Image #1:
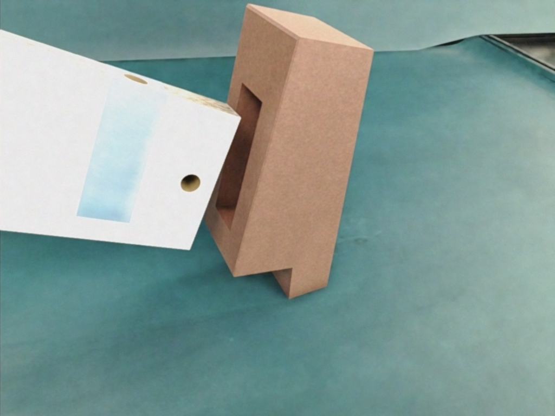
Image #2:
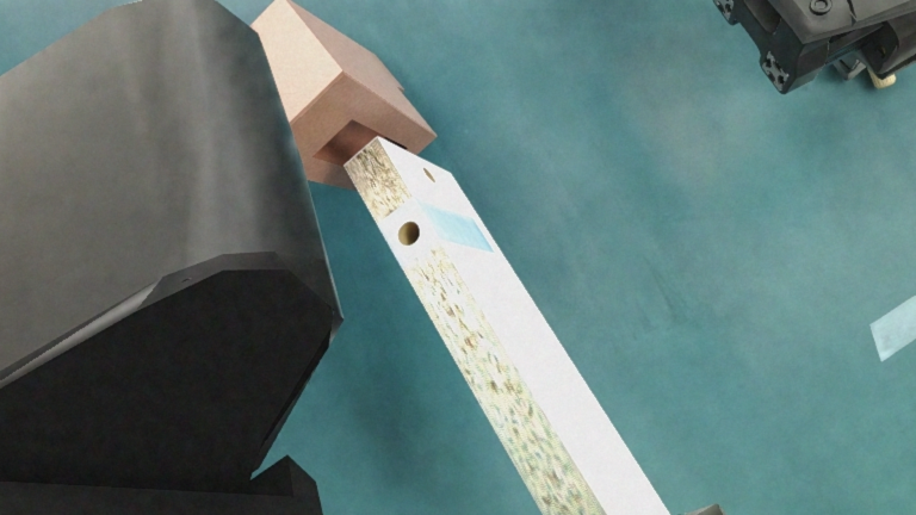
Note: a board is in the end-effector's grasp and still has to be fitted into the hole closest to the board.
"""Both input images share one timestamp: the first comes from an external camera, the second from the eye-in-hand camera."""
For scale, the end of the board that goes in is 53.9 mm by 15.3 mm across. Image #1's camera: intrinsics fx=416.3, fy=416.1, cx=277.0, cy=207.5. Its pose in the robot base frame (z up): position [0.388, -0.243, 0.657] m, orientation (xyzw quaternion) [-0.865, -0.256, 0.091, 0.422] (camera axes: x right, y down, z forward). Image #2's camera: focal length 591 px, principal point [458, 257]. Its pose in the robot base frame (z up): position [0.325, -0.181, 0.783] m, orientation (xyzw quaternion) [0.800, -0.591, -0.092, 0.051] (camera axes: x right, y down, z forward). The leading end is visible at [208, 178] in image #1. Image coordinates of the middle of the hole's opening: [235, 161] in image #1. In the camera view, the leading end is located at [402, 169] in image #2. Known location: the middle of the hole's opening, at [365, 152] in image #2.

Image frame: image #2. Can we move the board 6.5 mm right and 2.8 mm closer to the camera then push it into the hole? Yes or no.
No. That move goes the wrong way. Tilt the board's rear end 7° right and 11° farther from the camera, pivoting on its leading end. Roll it 6° clockwise, as seen from its rear end. Shift the board 6.5 mm left and 2.8 mm closer to the camera. Then slide it straight in.
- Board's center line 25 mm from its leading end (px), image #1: [140, 164]
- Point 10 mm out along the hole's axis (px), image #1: [211, 161]
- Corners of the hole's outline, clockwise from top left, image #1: [242, 82], [262, 102], [230, 231], [215, 206]
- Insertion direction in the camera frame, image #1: [0.86, -0.06, 0.51]
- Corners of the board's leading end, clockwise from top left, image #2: [343, 165], [377, 135], [449, 172], [421, 195]
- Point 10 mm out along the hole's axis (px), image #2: [382, 172]
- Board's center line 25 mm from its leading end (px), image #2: [435, 223]
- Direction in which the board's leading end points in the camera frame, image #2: [-0.50, -0.81, 0.31]
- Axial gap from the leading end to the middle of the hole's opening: 12.8 mm
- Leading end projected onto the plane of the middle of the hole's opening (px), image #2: [381, 143]
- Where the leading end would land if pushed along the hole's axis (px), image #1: [239, 177]
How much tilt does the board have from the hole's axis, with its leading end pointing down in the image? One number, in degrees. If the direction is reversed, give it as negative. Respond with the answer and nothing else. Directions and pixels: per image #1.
13
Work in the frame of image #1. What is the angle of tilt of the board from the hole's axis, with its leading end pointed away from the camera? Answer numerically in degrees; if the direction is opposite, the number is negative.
2
